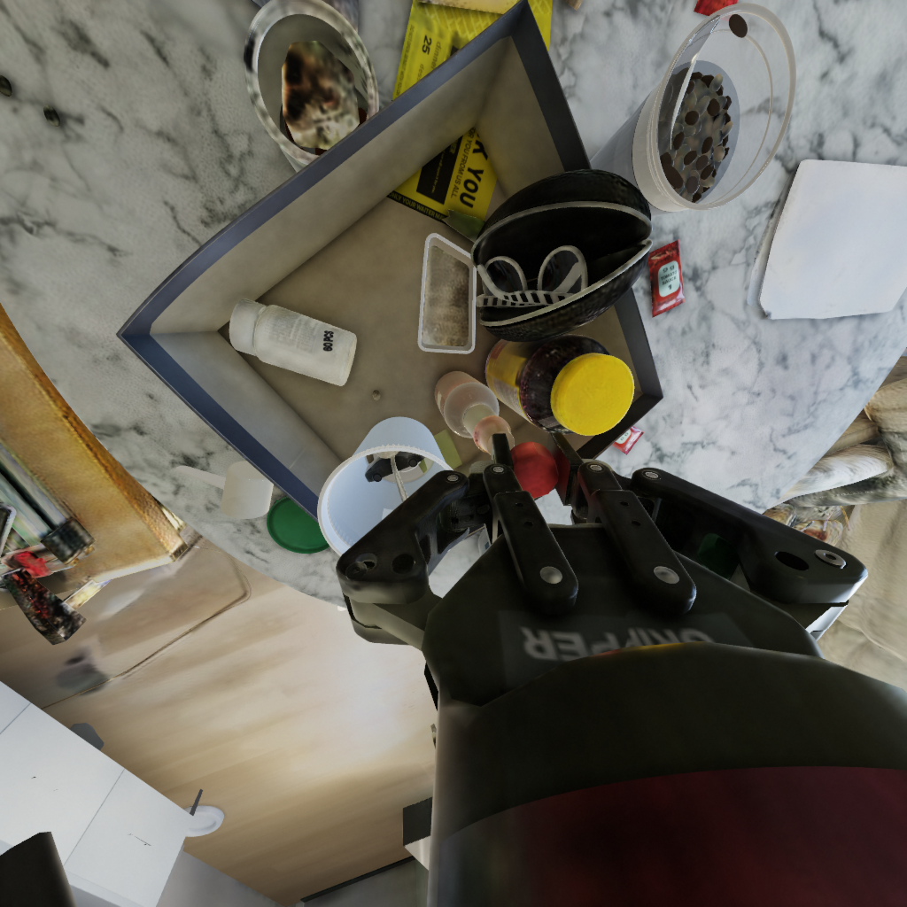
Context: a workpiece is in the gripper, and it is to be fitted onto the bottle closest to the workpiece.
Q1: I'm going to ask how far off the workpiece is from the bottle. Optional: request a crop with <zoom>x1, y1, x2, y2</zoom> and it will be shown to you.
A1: <zoom>450, 390, 570, 510</zoom>
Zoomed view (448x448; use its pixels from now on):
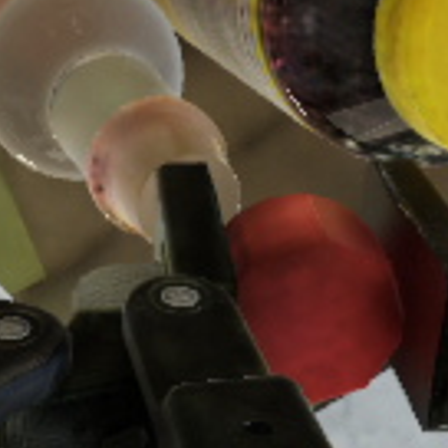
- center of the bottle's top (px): (189, 204)
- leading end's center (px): (289, 273)
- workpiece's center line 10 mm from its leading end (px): (303, 309)
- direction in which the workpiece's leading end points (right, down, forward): [0.03, -0.45, 0.89]
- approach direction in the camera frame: [-0.15, -0.37, 0.92]
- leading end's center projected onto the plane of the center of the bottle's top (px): (207, 186)
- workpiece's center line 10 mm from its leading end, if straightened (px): (317, 303)
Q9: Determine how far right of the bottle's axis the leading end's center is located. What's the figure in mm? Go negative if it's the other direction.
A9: +2.9
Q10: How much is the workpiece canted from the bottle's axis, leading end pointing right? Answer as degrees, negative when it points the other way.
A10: +10
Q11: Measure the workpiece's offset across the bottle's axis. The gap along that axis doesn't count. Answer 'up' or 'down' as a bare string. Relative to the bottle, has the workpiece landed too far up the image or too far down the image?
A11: up
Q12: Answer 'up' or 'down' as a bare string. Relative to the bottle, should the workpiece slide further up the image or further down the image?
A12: down
